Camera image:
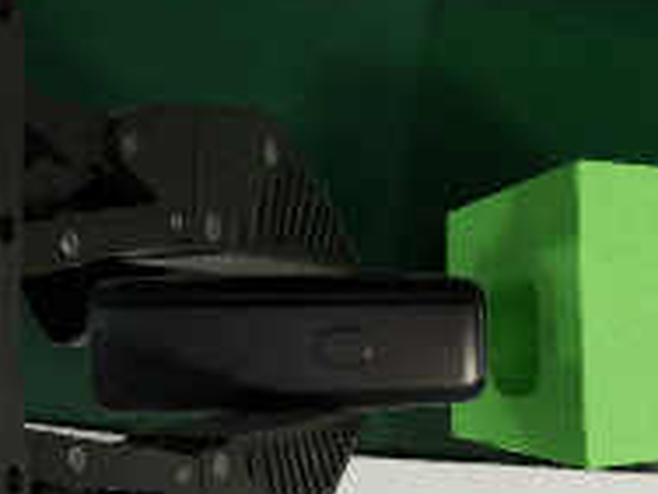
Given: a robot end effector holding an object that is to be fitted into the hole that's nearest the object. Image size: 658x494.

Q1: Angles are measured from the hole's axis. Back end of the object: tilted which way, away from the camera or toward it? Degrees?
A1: Away from the camera, 9°
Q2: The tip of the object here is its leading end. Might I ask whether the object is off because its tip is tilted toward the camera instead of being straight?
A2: Yes
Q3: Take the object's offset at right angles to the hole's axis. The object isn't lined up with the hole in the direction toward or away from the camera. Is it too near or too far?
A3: Too near
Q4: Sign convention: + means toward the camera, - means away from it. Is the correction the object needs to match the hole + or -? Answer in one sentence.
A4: The correction is -.
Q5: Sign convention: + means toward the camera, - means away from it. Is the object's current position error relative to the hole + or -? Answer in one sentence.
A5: The error is +.
